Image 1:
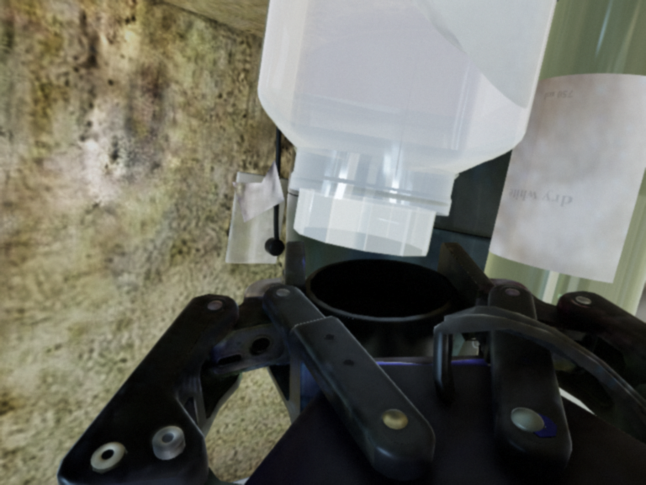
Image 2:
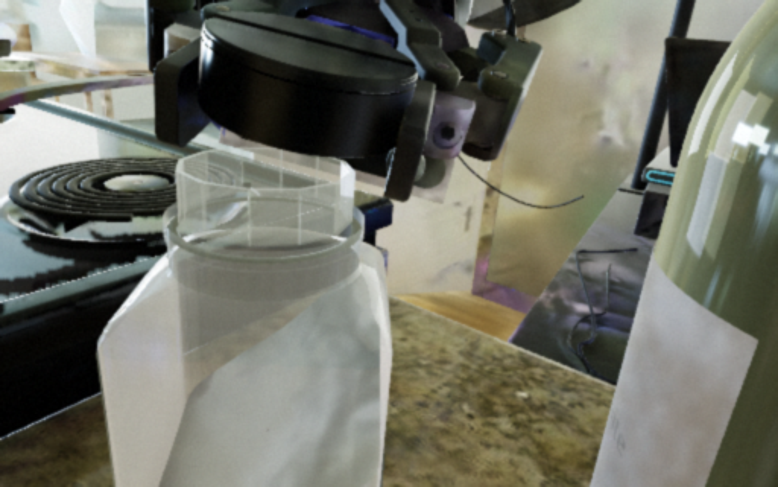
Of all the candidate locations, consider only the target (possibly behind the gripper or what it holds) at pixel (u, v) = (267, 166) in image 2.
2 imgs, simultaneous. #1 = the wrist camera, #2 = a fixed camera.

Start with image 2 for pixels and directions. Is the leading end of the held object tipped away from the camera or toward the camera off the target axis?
Away

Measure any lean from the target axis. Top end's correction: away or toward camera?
away

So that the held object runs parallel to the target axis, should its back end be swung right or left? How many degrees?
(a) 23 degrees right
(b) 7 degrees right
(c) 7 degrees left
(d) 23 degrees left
c
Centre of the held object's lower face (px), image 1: [379, 284]
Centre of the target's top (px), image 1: [360, 239]
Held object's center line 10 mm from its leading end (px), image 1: [378, 309]
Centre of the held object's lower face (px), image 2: [303, 114]
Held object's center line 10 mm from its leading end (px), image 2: [309, 78]
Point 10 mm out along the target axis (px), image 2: [267, 130]
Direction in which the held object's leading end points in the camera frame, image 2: [-0.24, 0.83, 0.50]
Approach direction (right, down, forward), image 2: [-0.08, 0.93, 0.36]
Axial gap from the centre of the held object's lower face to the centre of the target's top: 15 mm
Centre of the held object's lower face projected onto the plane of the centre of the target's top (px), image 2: [302, 167]
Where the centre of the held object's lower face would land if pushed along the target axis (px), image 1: [387, 245]
